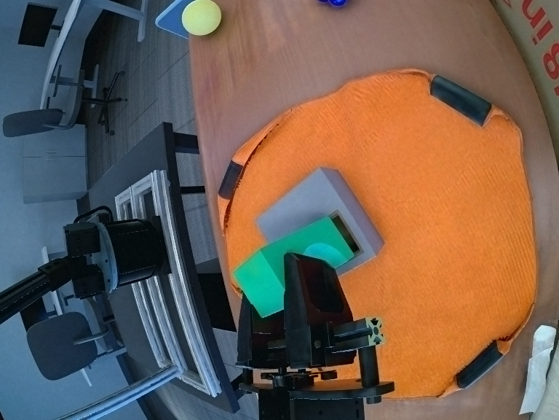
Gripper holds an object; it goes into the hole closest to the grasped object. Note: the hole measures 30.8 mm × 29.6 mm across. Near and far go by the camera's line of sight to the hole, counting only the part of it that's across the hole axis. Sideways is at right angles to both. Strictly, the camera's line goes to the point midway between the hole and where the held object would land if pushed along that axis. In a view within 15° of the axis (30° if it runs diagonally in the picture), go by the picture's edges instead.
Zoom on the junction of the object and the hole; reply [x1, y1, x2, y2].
[260, 180, 400, 320]
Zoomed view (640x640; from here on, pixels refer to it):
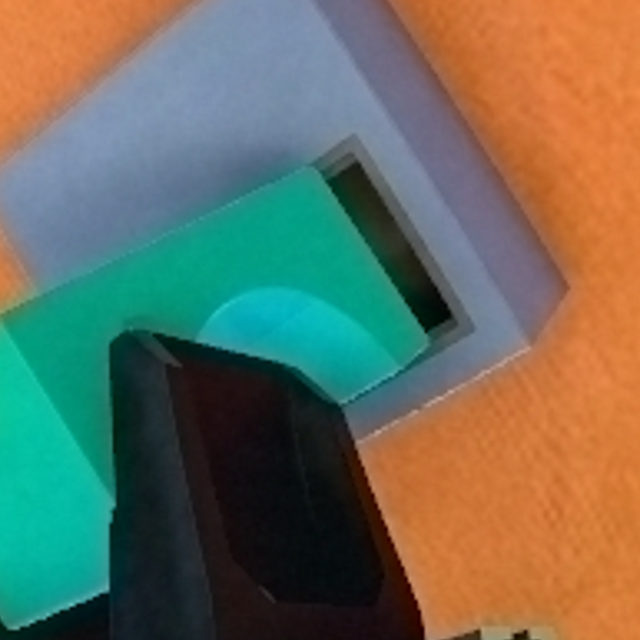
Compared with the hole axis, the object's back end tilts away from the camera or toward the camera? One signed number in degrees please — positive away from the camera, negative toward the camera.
+13
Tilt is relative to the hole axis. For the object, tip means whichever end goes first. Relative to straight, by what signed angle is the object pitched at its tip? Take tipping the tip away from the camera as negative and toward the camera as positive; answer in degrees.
+13°
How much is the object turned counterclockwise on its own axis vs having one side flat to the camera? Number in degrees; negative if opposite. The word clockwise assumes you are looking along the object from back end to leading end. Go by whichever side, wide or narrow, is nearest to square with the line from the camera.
+1
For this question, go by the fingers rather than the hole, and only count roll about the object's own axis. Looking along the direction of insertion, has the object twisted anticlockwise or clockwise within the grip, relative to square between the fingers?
anticlockwise
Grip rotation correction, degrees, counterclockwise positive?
-2°
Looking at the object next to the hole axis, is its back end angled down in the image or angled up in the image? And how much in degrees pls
down, 1 deg
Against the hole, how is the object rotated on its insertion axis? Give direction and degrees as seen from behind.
Anticlockwise 2°
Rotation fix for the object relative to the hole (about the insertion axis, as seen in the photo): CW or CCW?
CW
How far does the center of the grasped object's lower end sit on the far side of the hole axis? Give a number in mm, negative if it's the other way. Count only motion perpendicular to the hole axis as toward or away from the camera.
+0.1
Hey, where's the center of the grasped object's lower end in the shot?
(300, 302)
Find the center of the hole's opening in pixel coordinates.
(323, 290)
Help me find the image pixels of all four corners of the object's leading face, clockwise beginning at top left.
(181, 266), (313, 162), (433, 341), (286, 427)
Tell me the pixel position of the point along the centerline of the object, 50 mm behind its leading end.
(62, 453)
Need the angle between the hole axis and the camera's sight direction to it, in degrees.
24 deg
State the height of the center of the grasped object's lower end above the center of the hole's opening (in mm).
8.8 mm
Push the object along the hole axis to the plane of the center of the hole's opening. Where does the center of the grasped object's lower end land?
(321, 289)
